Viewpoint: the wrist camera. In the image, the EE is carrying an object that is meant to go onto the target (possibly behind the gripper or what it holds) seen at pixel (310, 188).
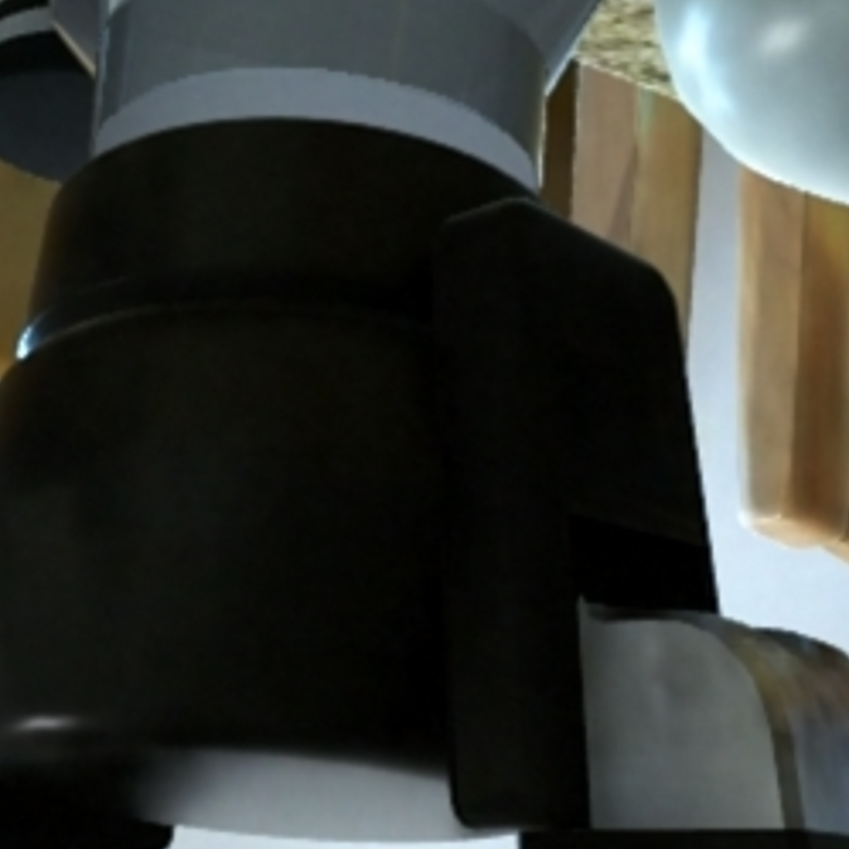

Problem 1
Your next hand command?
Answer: Swing the object's rear end 4° further from the camera, pivoting on its leading end. Then slide it straight on.
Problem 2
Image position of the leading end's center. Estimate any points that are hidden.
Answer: (309, 253)
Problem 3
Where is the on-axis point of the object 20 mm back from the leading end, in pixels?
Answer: (290, 478)
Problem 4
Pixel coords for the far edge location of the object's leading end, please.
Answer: (300, 358)
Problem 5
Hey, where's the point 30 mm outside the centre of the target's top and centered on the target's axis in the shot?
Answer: (280, 529)
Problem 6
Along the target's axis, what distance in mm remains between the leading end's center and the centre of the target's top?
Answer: 6.4 mm
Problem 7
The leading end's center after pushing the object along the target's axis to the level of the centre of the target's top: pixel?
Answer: (315, 188)
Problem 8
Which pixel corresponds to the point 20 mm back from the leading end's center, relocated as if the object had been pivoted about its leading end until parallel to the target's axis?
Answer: (289, 483)
